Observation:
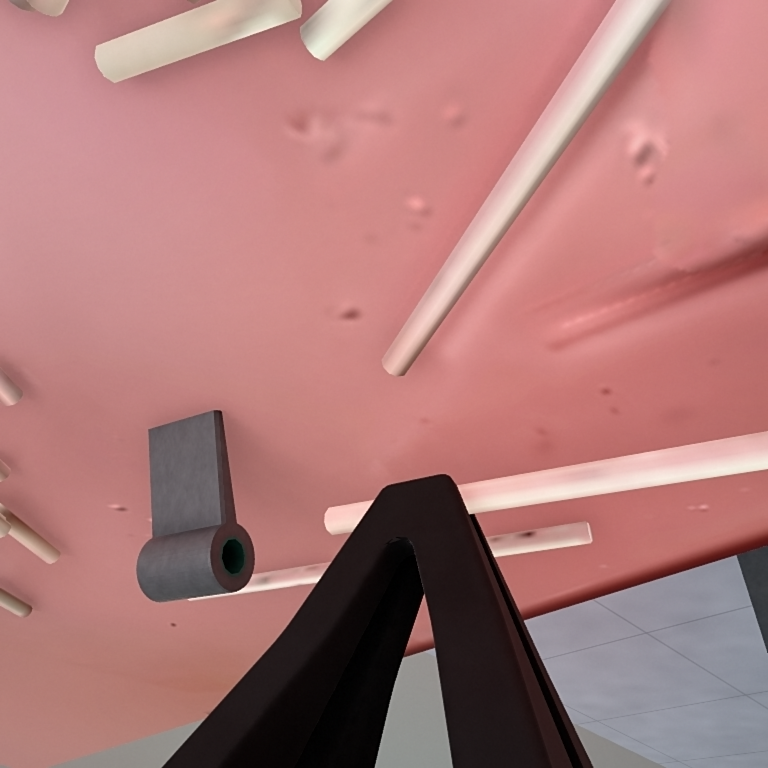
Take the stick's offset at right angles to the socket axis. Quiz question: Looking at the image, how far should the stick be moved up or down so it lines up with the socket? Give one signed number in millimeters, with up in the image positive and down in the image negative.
-4 mm
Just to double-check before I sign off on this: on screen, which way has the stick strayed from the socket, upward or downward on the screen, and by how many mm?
Upward, 4 mm
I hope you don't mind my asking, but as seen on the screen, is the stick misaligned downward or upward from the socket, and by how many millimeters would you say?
Upward, 4 mm
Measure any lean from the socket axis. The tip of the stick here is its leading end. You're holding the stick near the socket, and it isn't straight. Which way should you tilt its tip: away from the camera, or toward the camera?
toward
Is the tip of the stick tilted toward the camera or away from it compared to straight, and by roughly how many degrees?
Away from the camera, 2°
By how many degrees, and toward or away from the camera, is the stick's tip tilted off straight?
2 degrees, away from the camera.
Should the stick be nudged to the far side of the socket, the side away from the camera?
No
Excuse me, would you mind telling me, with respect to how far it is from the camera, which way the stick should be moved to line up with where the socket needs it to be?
Nearer the camera
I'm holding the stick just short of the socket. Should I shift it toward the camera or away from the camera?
I should shift it toward the camera.
